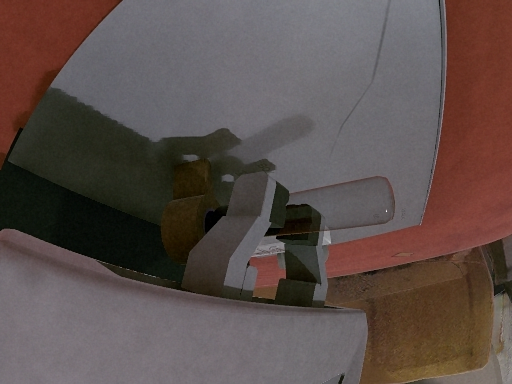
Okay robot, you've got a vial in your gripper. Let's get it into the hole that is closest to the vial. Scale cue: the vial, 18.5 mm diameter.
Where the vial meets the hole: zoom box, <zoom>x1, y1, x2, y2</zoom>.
<zoom>150, 160, 360, 370</zoom>
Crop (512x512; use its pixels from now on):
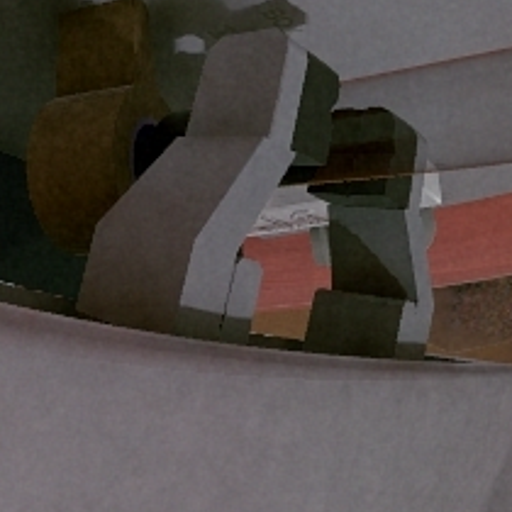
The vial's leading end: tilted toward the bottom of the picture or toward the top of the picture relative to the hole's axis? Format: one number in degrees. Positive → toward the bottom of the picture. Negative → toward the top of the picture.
-0.1
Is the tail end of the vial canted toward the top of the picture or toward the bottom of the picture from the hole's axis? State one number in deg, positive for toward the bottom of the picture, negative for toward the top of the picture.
0.1
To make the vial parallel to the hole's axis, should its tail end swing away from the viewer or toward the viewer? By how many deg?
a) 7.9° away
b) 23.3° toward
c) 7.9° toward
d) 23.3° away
d
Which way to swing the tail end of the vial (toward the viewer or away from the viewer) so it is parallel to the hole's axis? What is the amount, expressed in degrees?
23.3° away
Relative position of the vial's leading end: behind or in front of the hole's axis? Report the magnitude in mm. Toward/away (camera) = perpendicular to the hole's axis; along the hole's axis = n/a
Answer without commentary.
0 mm
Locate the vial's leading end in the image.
[183, 153]
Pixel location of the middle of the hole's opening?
[154, 166]
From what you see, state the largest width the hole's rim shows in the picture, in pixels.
88
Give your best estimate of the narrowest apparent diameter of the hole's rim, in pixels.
38
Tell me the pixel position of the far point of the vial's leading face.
[212, 149]
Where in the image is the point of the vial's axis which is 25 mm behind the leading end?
[274, 141]
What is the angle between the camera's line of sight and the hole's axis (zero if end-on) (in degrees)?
64.5
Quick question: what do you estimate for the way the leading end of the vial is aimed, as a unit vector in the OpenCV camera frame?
[-0.77, 0.17, 0.62]
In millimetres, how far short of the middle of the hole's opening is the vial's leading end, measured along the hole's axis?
8 mm
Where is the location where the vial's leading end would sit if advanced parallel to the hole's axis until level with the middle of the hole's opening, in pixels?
[152, 156]
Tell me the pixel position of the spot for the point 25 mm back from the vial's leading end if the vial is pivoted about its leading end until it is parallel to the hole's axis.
[296, 138]
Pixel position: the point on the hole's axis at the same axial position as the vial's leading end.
[185, 163]
